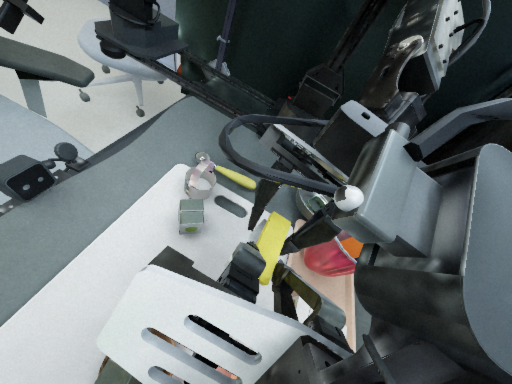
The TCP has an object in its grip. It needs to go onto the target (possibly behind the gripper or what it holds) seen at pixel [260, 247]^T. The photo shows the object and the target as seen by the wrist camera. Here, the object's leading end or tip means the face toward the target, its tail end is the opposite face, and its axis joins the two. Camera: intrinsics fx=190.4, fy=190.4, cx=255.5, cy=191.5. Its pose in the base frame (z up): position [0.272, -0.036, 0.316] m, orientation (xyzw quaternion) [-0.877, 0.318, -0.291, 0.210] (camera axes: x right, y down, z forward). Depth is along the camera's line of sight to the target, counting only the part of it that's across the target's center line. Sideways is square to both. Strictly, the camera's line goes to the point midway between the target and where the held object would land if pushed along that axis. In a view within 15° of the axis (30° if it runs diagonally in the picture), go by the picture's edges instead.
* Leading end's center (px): (267, 246)
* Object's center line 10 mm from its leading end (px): (271, 244)
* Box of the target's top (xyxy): [227, 217, 287, 286]
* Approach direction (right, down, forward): [-0.38, 0.55, 0.74]
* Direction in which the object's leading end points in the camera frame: [-0.40, 0.47, 0.78]
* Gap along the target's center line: 10.3 mm
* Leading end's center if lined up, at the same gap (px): (264, 244)
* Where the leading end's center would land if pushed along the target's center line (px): (263, 249)
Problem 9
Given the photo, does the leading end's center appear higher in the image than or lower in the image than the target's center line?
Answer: Lower
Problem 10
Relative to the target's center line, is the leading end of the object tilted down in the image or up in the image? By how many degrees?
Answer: Up, 5°
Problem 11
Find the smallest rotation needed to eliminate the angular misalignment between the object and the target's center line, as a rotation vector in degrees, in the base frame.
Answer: [-5, 3, 0]
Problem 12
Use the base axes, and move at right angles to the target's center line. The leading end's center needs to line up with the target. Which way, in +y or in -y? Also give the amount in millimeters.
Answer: +y, 3.5 mm
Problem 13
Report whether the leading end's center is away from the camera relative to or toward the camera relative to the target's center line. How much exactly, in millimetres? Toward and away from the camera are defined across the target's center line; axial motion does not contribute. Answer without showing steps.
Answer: Away, 1.3 mm
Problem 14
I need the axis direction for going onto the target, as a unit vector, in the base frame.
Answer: [0.00, 0.00, -1.00]
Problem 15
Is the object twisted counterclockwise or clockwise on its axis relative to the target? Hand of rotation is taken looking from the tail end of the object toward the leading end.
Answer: Counterclockwise
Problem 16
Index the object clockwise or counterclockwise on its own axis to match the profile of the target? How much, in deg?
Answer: Clockwise, 13°
